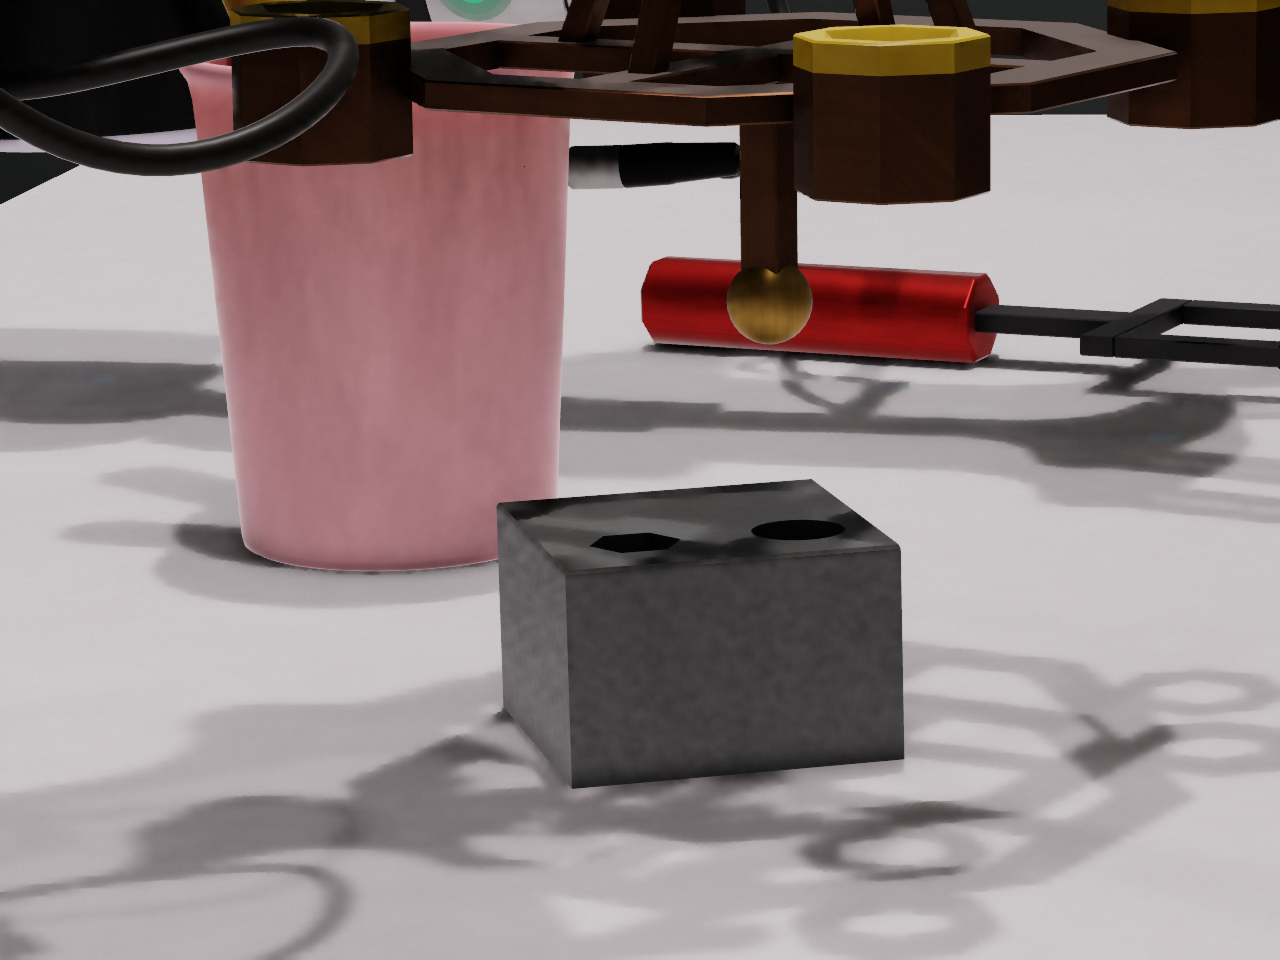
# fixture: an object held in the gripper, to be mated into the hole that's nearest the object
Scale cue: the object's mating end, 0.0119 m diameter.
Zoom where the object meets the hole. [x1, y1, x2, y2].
[440, 0, 1140, 700]
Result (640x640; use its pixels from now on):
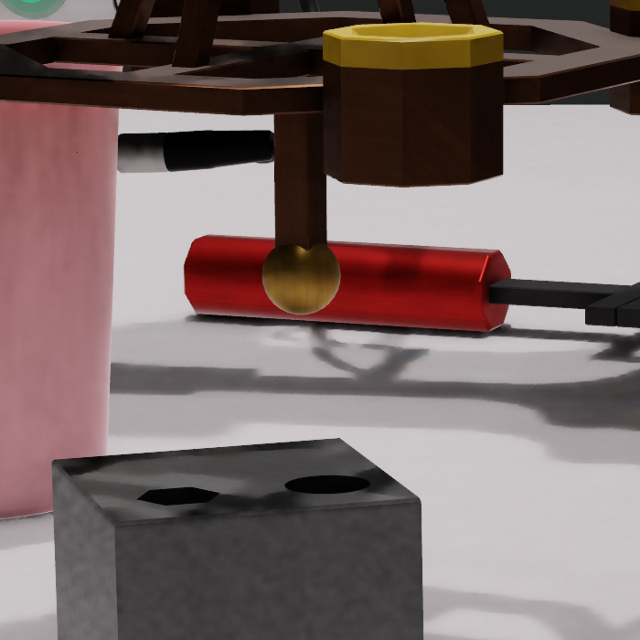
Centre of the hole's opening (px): (327, 484)
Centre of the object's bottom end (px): (301, 314)
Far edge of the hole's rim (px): (327, 475)
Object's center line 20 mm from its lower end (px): (300, 184)
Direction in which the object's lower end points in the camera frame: [0.01, 0.98, 0.19]
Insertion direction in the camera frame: [0.03, 0.98, 0.21]
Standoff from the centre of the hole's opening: 26.9 mm
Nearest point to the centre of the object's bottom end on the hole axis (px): (323, 312)
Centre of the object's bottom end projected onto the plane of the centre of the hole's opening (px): (305, 486)
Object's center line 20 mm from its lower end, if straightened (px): (298, 184)

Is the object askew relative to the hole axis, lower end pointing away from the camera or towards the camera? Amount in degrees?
1° towards

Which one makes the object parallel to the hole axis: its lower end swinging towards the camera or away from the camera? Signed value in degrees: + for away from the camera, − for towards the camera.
1

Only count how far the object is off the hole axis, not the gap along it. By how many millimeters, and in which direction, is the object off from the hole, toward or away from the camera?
1.1 mm toward the camera

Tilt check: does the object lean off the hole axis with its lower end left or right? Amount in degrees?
1° left
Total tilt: 1°
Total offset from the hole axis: 3.5 mm
